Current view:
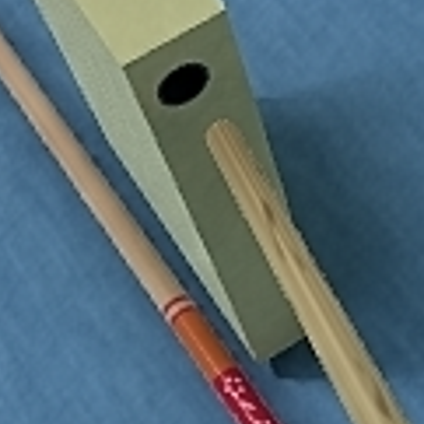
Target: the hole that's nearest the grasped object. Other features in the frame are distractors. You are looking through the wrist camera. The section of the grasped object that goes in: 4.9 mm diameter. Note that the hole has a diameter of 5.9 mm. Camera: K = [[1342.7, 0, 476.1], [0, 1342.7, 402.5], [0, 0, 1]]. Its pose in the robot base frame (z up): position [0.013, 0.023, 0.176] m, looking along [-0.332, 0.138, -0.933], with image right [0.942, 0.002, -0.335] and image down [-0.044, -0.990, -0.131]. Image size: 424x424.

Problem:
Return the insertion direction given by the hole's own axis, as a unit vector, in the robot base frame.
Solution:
[-0.60, 0.80, 0.00]
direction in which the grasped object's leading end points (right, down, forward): [-0.46, -0.77, 0.44]
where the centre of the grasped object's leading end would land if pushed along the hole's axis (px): (186, 84)
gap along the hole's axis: 7.8 mm
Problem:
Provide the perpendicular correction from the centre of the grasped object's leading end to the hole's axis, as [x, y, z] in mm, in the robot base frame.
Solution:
[-0.2, -0.2, 0.4]
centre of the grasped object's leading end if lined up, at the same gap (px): (216, 131)
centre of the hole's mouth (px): (183, 84)
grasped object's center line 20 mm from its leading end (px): (286, 252)
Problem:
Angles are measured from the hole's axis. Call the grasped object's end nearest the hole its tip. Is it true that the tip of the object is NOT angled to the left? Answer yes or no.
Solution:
yes
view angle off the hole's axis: 54 degrees
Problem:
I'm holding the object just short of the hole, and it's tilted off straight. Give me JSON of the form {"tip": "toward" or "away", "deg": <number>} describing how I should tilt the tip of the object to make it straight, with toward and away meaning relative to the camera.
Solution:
{"tip": "toward", "deg": 8}
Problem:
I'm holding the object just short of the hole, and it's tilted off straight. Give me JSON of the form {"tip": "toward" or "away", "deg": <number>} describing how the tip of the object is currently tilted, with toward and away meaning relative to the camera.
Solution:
{"tip": "away", "deg": 8}
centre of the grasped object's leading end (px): (219, 130)
